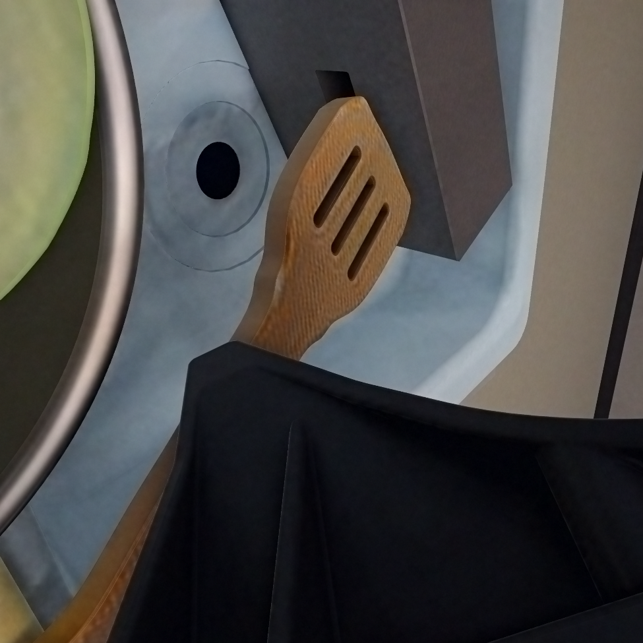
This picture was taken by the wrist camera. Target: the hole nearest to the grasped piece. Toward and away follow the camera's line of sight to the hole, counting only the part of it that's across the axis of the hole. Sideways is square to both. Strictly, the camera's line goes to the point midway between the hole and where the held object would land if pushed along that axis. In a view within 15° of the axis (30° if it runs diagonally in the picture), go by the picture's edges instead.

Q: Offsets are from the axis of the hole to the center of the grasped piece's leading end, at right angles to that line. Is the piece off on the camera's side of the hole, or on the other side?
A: the camera's side

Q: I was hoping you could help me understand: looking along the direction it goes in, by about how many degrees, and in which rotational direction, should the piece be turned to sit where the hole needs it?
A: 5° clockwise

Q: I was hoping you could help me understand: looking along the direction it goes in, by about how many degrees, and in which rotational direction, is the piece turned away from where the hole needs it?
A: 5° counterclockwise

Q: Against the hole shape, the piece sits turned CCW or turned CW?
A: CCW

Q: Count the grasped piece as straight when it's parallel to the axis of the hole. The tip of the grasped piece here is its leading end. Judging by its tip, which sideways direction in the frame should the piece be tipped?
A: Right

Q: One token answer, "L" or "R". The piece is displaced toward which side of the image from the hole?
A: R
